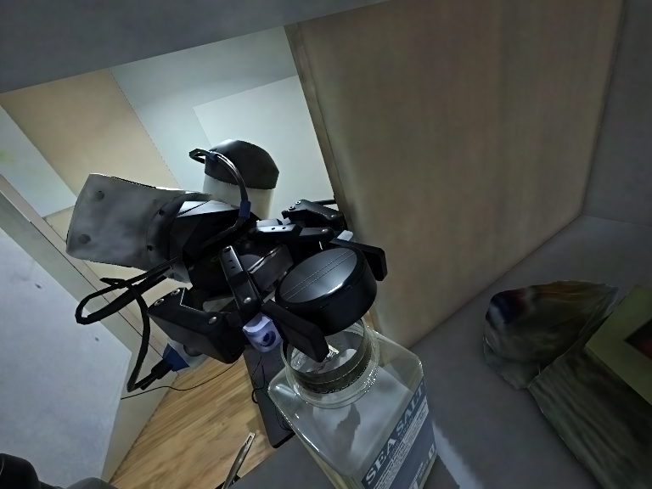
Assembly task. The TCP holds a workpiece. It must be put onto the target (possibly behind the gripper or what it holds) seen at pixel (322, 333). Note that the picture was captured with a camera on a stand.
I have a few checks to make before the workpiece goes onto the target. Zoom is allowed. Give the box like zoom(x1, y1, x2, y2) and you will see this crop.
zoom(230, 210, 440, 420)
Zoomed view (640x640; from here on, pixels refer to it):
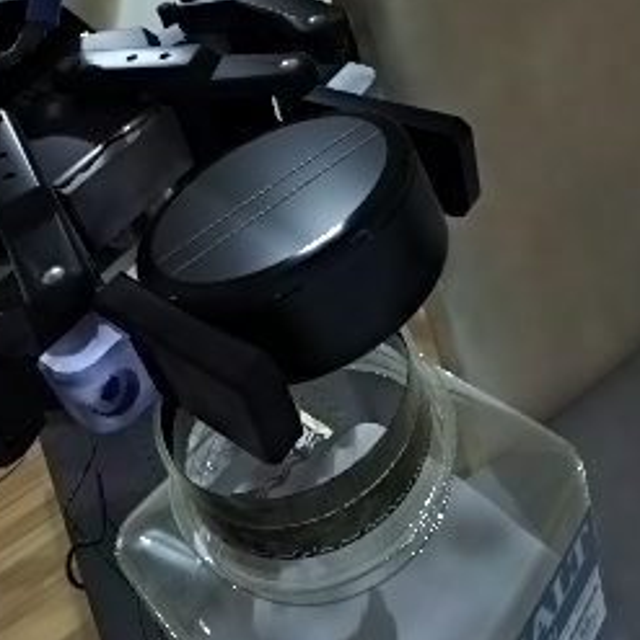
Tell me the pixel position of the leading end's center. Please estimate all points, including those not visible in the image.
x=313, y=275
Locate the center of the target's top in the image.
x=281, y=377
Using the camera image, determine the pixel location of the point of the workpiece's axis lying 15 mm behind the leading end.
x=279, y=214
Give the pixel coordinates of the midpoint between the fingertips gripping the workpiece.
x=404, y=287
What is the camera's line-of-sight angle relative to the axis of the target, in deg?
43°
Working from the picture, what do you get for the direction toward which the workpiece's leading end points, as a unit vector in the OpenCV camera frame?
[0.42, 0.82, 0.38]
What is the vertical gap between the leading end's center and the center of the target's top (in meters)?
0.0072 m
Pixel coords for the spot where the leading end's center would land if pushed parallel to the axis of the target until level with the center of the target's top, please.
x=323, y=301
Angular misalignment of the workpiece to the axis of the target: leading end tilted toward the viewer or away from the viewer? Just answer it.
Toward
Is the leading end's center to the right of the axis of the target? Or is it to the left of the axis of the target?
Right
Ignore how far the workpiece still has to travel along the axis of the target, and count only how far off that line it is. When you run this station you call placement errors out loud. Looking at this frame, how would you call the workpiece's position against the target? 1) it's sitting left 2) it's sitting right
2
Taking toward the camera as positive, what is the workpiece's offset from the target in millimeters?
-13.3 mm
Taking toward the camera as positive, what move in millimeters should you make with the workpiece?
13.3 mm
